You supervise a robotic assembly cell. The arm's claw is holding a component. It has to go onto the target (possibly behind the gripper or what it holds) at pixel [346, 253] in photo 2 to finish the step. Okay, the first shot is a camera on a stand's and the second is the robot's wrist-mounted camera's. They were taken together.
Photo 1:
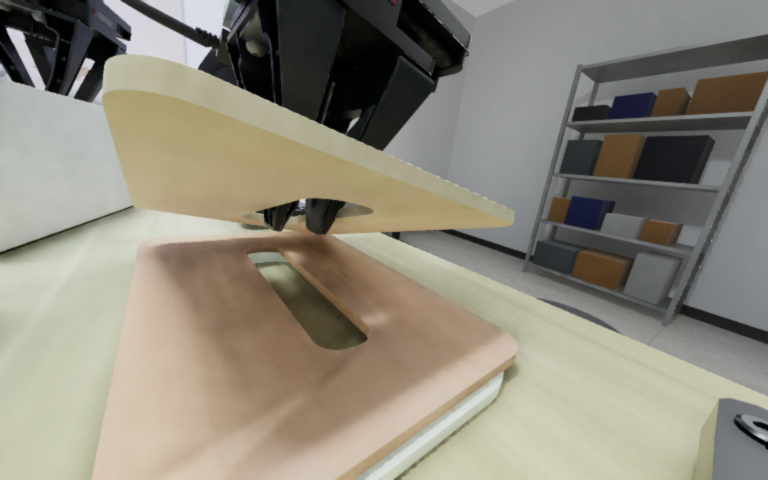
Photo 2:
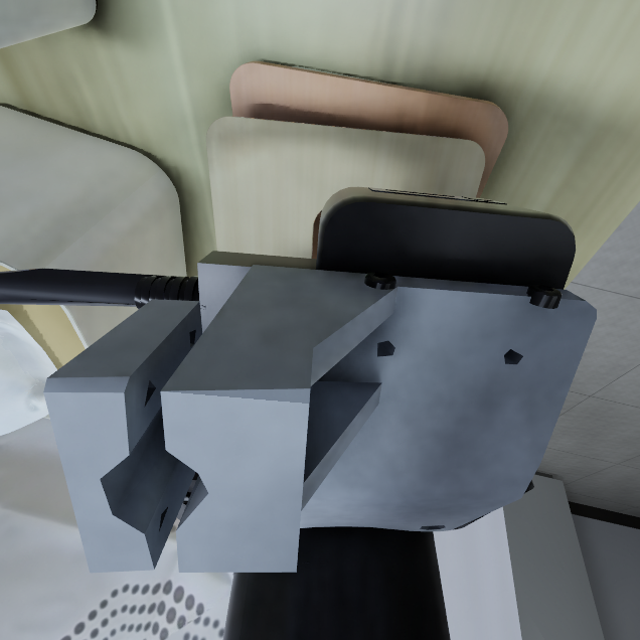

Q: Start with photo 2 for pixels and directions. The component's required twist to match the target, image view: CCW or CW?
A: CW
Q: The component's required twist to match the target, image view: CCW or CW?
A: CW
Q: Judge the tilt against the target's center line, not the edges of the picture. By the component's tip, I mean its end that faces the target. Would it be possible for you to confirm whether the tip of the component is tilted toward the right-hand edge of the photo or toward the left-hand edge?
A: It is tilted toward the left-hand edge.
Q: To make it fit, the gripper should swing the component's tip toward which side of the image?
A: Right
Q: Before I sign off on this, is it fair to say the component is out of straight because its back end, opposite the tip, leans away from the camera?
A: No
